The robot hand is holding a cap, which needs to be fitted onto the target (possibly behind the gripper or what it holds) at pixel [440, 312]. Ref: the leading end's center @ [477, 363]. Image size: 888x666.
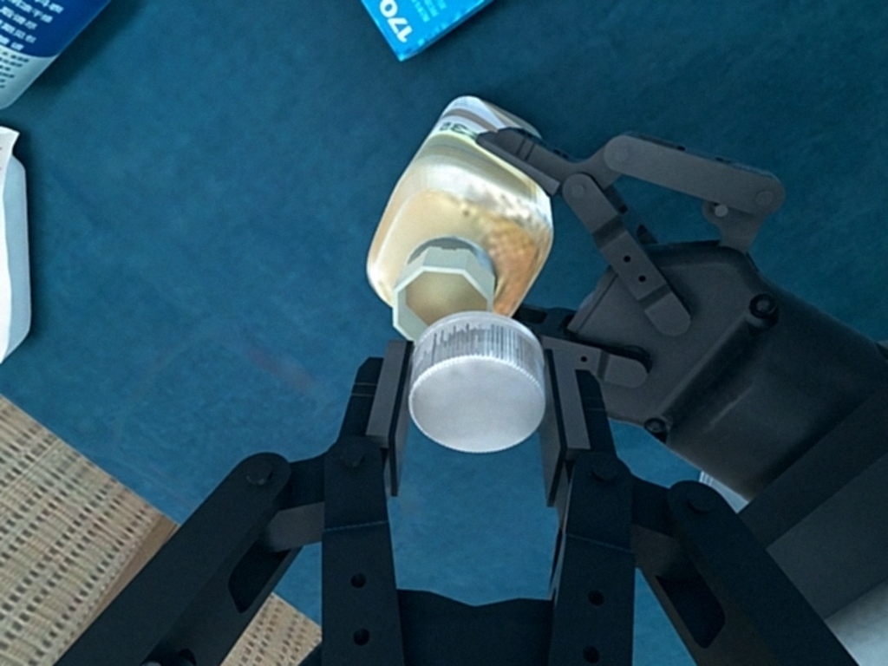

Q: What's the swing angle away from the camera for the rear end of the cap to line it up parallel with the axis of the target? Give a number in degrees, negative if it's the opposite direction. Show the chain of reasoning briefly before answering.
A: If it were straight, the cap would be seen about 35° from end-on
It's seen about 41° from end-on
Its rear end leans 41 - 35 = 6° further from the camera, so its leading end points nearer to the camera
Answer: -6
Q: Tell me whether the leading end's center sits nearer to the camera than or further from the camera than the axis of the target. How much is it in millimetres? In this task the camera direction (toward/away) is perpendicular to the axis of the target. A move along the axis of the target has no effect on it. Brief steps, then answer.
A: Leading end at [477, 363], target at [440, 312]
Gap along the axis ≈ 12.4 mm
Pushed straight on, it lands at [480, 340]
Its miss has a component of 18.9 px further from the camera
Scale that way ≈ 2.88 px/mm
Offset = 18.9 / 2.88 = 6.6 mm
Answer: Further, 6.6 mm
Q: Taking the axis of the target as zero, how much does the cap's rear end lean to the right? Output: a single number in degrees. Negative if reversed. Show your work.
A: Leading end at [477, 363]
10 mm back along its center line: [476, 388]
If it were straight, that would be at [474, 384]
The difference has a component of 2.9 px to the right
At about 3.76 px/mm, that's 2.9 / 3.76 = 0.8 mm
Its rear end leans asin(0.8 / 10) = 5° that way, so its leading end points to the left
Answer: 5
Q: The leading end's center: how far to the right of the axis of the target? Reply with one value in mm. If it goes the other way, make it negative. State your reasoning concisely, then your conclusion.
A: Leading end at [477, 363], target at [440, 312]
Gap along the axis ≈ 12.4 mm
Pushed straight on, it lands at [480, 340]
Its miss has a component of 44.5 px to the right
Scale that way ≈ 3.37 px/mm
Offset = 44.5 / 3.37 = 13.2 mm
Answer: 13.2
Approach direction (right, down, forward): [0.13, -0.52, 0.85]
